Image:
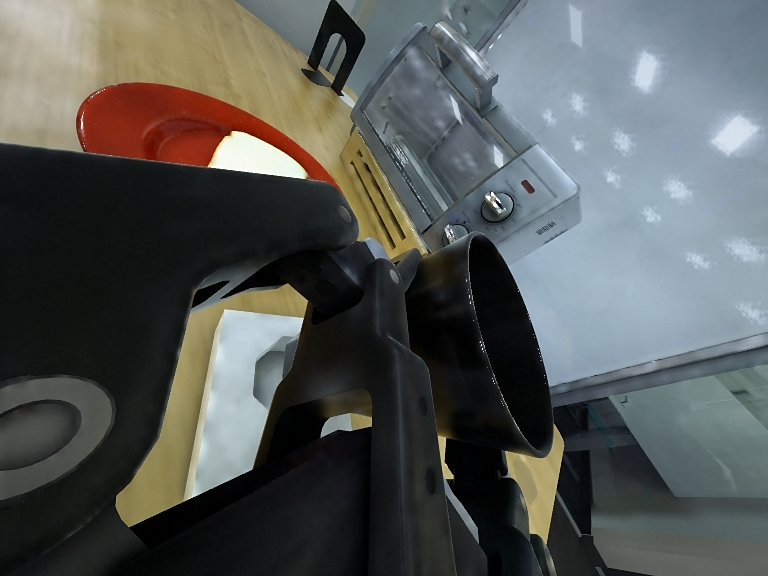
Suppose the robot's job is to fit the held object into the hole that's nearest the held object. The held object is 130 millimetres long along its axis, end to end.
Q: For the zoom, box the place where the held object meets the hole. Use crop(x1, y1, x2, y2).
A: crop(180, 20, 650, 490)
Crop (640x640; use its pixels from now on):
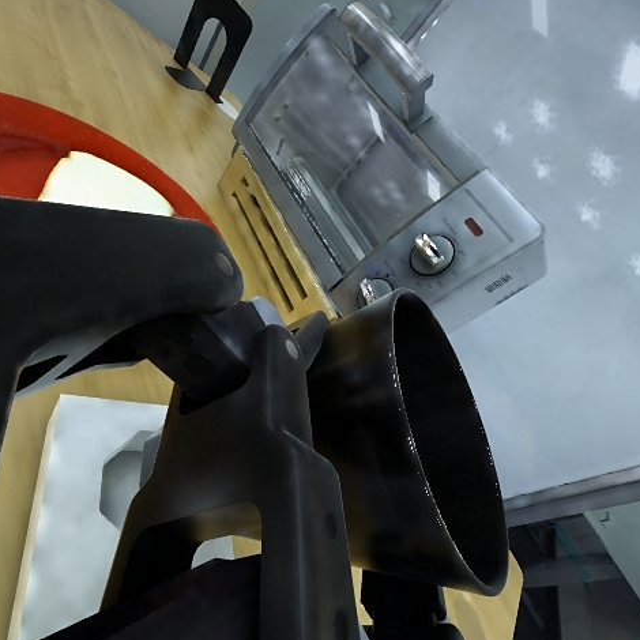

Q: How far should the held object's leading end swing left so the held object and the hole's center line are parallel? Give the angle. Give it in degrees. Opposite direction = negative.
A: -10

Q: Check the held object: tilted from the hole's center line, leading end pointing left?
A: Yes

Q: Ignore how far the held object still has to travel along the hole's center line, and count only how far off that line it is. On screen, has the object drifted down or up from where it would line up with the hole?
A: Up

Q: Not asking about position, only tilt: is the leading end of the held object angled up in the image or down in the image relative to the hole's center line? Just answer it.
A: Up

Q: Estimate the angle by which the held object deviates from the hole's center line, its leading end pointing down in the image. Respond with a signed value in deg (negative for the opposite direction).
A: -10

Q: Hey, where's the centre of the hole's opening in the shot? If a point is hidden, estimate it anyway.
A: [160, 482]

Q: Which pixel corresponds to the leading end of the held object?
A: [187, 465]

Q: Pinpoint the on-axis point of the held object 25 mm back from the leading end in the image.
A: [216, 460]

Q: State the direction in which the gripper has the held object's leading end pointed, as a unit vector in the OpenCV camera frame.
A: [-0.74, 0.29, 0.61]

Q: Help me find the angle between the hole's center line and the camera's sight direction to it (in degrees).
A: 25

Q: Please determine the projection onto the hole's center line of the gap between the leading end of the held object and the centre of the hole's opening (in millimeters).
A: 13.8

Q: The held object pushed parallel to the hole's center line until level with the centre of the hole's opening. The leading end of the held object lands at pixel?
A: [176, 473]

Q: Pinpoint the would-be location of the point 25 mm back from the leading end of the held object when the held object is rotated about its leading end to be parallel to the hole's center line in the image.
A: [210, 449]

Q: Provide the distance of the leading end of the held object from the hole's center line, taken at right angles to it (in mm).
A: 9.5
